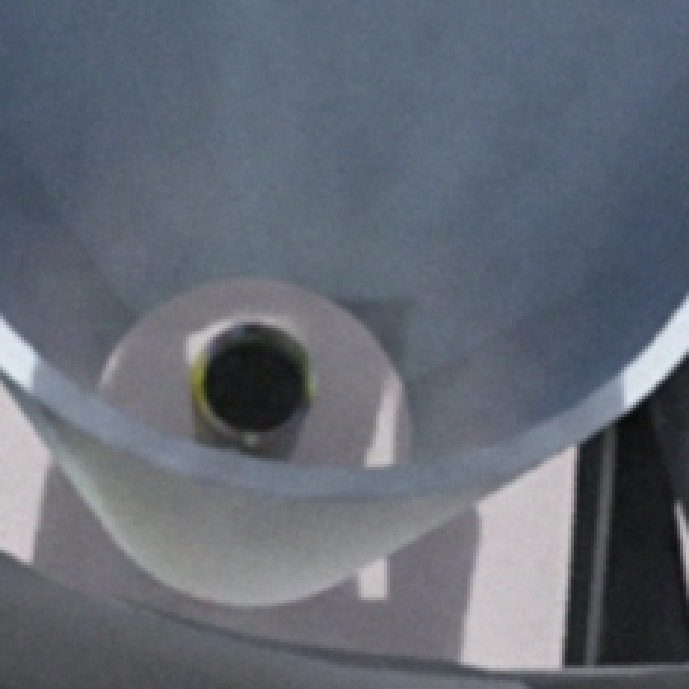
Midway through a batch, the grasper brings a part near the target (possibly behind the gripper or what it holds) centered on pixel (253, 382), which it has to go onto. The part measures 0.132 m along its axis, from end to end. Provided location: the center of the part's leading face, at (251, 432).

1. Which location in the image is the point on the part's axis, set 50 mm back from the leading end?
(266, 358)
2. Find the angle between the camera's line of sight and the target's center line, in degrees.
14 deg
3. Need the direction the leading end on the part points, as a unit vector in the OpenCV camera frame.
[-0.11, 0.24, 0.96]
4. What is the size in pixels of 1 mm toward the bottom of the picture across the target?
5.3
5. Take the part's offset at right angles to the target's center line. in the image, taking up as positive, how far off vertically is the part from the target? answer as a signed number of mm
-11.2 mm
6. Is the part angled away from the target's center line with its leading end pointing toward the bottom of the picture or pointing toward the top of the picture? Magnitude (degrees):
0 deg
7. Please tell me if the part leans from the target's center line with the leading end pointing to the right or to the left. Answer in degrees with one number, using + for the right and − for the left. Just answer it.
-1
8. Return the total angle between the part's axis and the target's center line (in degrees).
1 deg
